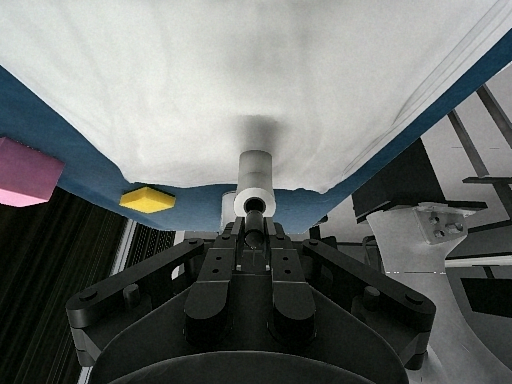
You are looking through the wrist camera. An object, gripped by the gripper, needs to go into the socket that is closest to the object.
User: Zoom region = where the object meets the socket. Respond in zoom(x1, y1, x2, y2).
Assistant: zoom(200, 200, 310, 310)
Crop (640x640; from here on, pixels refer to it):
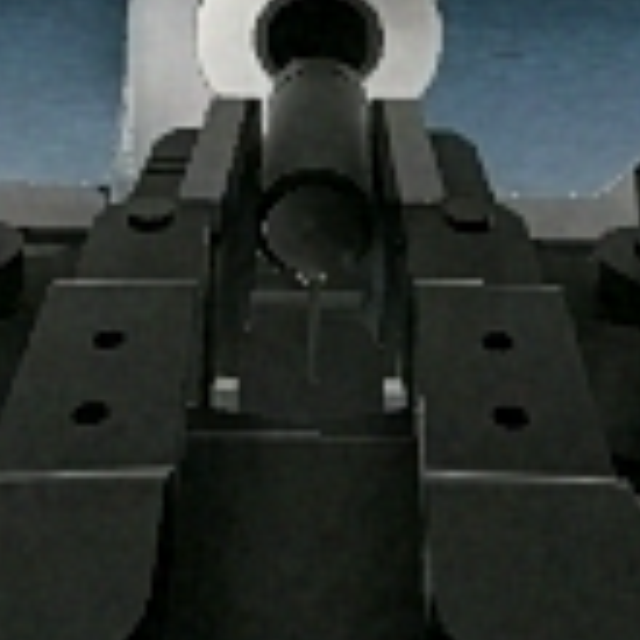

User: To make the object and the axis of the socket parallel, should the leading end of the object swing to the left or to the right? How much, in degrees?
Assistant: 0°

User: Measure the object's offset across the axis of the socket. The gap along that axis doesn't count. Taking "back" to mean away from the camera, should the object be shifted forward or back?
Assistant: back

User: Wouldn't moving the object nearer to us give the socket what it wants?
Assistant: No

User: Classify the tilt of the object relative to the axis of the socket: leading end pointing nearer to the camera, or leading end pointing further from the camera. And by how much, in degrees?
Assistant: Further, 12°

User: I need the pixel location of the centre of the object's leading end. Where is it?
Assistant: (318, 103)

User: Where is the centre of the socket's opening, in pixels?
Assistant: (318, 40)

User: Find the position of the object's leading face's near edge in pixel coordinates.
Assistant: (318, 55)

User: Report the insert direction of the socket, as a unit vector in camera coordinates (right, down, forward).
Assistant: [0.00, -0.41, 0.91]

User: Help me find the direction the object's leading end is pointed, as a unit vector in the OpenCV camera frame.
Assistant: [0.00, -0.21, 0.98]

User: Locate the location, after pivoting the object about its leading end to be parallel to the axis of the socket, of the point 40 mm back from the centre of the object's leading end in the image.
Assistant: (316, 271)

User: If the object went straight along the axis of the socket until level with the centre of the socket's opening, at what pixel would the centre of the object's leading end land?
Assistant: (319, 28)
